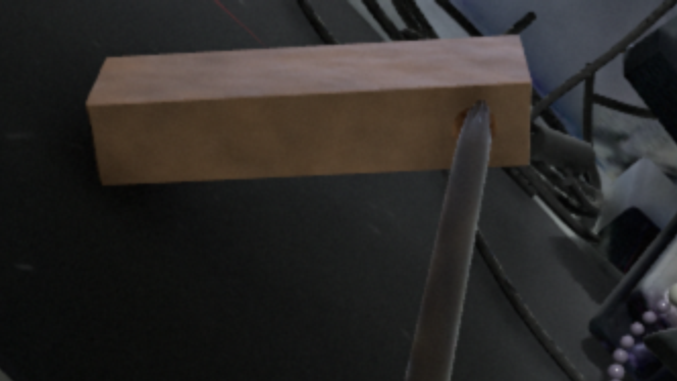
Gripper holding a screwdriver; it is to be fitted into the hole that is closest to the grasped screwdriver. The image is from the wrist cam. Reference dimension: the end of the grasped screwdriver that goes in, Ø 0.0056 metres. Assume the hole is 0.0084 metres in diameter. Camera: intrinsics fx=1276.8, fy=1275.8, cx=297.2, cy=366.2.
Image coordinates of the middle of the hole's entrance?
(474, 127)
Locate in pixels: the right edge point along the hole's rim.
(496, 123)
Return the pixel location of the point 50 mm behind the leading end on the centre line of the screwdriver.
(450, 257)
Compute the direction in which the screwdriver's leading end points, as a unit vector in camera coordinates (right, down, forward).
[0.20, -0.64, 0.74]
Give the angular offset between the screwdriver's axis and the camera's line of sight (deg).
28.8°
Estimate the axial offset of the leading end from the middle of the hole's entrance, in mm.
1 mm
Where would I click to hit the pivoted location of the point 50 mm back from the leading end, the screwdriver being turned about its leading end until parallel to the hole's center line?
(505, 232)
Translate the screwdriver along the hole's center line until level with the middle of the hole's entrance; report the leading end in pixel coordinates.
(481, 101)
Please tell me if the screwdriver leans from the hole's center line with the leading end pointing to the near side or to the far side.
near side
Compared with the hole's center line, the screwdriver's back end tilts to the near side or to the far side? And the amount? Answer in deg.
far side, 3.7°
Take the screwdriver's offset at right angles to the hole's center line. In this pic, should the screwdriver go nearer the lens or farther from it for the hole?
Farther
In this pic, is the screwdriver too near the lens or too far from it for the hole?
Too near
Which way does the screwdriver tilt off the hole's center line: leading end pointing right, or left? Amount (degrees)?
right, 10.3°
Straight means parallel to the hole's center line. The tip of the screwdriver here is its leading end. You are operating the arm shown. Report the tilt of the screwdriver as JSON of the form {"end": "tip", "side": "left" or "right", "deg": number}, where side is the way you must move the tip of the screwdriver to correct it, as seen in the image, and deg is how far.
{"end": "tip", "side": "left", "deg": 10.3}
